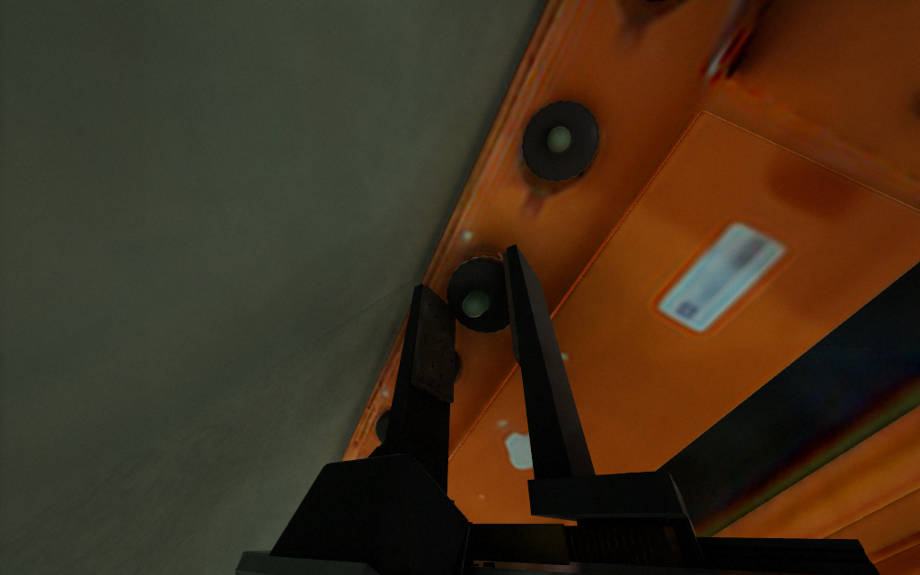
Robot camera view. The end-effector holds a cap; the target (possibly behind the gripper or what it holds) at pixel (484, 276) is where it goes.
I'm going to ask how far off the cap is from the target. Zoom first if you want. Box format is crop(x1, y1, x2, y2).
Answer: crop(430, 190, 590, 350)
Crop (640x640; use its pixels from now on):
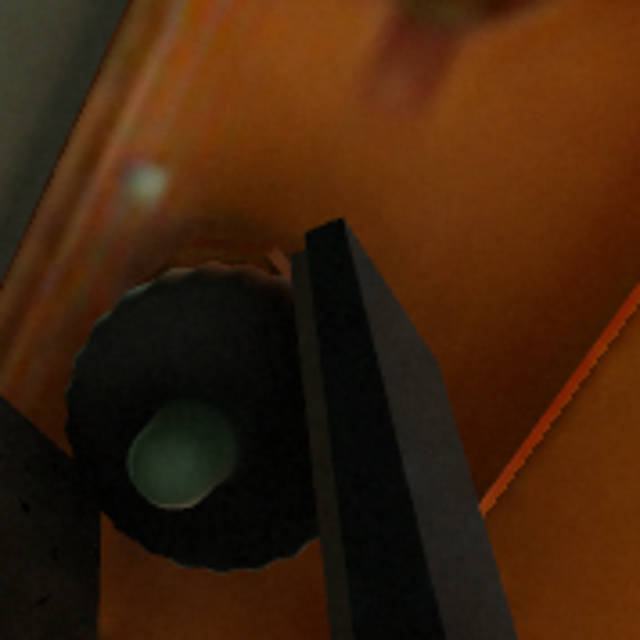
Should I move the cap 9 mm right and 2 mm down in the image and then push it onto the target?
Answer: Not yet. That move goes the wrong way. Tilt the cap's rear end 2 degrees right and 3 degrees down in the image, pivoting on its leading end. Shift the cap 9 mm left and 2 mm down in the image. Then guide it straight on.
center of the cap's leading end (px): (227, 409)
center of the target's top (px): (217, 345)
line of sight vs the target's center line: 21 degrees
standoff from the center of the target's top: 33 mm
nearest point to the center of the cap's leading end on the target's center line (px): (153, 420)
